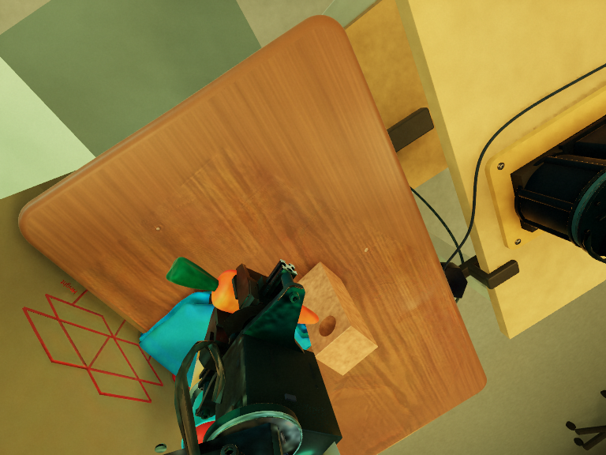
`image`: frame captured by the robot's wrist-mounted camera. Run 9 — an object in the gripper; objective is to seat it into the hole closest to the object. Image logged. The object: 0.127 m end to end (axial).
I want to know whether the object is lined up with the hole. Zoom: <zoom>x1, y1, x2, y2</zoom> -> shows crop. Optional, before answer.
<zoom>280, 250, 380, 350</zoom>
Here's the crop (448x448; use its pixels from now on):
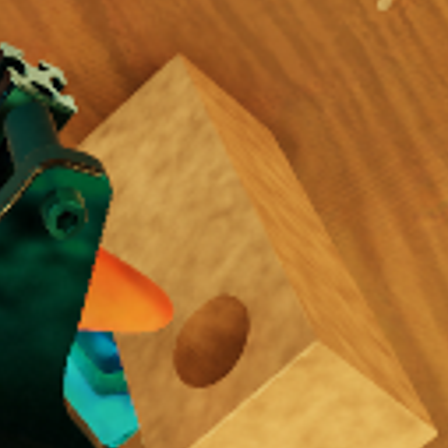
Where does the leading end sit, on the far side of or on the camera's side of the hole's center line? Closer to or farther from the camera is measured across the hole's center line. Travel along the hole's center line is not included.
far side
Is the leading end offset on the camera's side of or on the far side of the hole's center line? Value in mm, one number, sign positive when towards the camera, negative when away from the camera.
-2.4
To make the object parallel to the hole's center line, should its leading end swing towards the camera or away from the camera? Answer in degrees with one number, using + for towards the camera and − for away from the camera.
3
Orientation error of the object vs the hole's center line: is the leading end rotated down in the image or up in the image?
up
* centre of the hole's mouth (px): x=211, y=340
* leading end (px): x=169, y=314
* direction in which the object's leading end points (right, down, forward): [0.75, 0.42, 0.50]
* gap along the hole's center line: 9.9 mm
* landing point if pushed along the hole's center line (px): x=202, y=338
